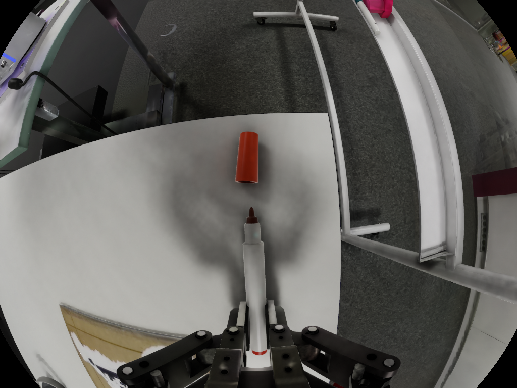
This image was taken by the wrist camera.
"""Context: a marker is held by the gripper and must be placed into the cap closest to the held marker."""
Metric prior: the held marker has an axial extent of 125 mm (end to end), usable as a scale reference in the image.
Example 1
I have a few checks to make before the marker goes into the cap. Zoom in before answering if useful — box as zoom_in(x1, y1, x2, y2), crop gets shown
zoom_in(220, 160, 320, 260)
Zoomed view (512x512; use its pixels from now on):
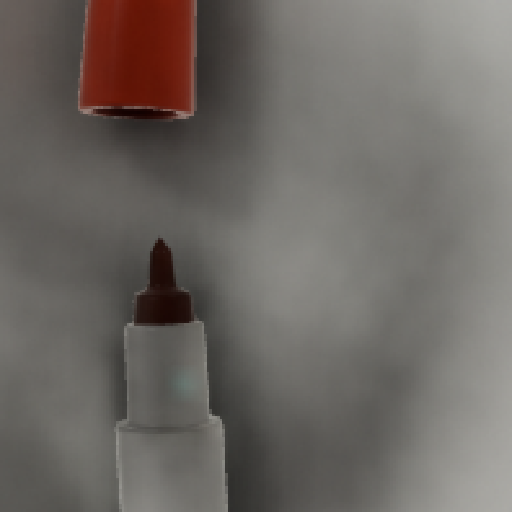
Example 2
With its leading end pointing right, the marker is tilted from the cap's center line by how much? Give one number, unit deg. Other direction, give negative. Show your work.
Leading end at [160, 236]
30 mm back along its center line: [170, 449]
If it were straight, that would be at [151, 448]
The difference has a component of 19.3 px right
At about 7.13 px/mm, that's 19.3 / 7.13 = 2.7 mm
Its tail end leans asin(2.7 / 30) = 5° that way, so its leading end points left
So: -5
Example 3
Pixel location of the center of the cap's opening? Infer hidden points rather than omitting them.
[135, 113]
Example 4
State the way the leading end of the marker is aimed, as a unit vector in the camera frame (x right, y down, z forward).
[-0.05, -1.00, 0.06]
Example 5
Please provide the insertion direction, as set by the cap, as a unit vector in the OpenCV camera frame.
[0.04, -1.00, 0.06]
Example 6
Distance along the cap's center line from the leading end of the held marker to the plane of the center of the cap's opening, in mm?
17.0 mm
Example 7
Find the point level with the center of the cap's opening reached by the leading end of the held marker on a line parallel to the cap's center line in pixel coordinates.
[165, 114]
